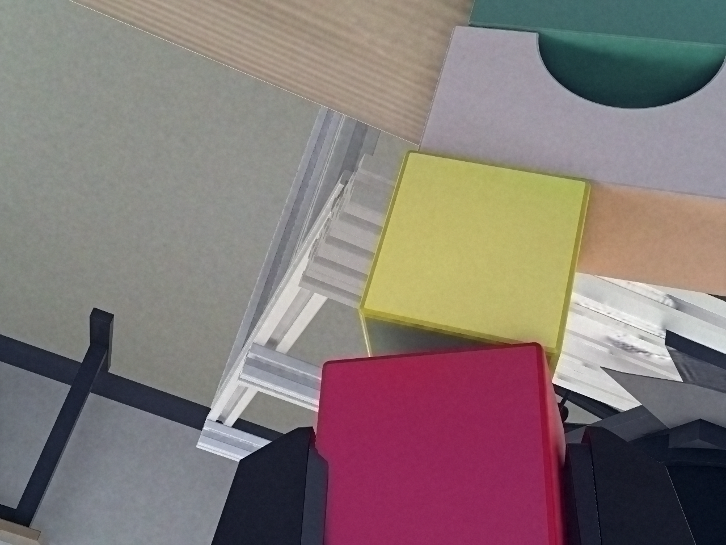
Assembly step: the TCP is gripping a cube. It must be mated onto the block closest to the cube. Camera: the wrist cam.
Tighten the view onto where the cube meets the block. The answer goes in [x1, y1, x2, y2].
[170, 115, 600, 545]
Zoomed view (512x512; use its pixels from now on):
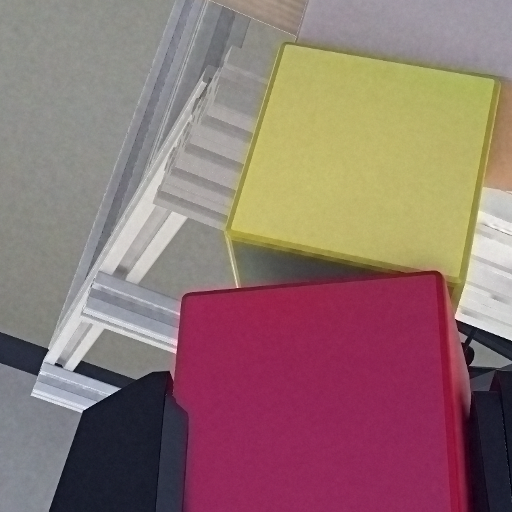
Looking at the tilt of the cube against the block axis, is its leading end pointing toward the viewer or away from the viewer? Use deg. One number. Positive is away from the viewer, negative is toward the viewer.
7
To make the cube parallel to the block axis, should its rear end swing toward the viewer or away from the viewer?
away
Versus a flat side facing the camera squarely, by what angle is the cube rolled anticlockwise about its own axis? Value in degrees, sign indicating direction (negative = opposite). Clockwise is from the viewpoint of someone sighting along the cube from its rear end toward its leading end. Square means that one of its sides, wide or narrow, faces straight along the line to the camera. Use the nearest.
12
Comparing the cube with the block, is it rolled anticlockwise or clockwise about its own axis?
anticlockwise
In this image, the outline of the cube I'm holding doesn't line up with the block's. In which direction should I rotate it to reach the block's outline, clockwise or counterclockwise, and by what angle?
Clockwise, 13°.
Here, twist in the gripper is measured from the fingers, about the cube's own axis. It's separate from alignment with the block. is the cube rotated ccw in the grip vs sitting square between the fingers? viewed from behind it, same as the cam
yes
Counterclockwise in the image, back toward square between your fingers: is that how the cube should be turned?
No
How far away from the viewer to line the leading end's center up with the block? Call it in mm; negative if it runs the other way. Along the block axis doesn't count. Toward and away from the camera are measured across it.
4.9
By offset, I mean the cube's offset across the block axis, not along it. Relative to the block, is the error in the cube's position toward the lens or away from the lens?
Toward the lens
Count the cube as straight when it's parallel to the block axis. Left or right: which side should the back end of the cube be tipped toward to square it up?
Left
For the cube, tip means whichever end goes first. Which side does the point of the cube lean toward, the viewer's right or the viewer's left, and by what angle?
The viewer's left, 12°
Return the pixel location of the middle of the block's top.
[339, 305]
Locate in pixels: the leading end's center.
[332, 332]
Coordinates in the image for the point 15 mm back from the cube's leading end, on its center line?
[332, 450]
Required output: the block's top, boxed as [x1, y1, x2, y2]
[220, 234, 466, 366]
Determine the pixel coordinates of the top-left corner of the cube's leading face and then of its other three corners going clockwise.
[179, 290], [443, 265], [469, 369], [246, 383]
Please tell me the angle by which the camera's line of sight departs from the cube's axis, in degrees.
65
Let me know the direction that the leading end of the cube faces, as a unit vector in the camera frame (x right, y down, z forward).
[0.06, -0.83, 0.55]
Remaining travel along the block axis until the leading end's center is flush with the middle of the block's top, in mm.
5.5 mm
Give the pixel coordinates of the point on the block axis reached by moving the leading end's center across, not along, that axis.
[330, 344]
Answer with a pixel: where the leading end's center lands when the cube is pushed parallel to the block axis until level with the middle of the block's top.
[342, 292]
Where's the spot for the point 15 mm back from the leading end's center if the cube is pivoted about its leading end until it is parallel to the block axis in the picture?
[304, 450]
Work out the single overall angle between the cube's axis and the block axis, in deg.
14
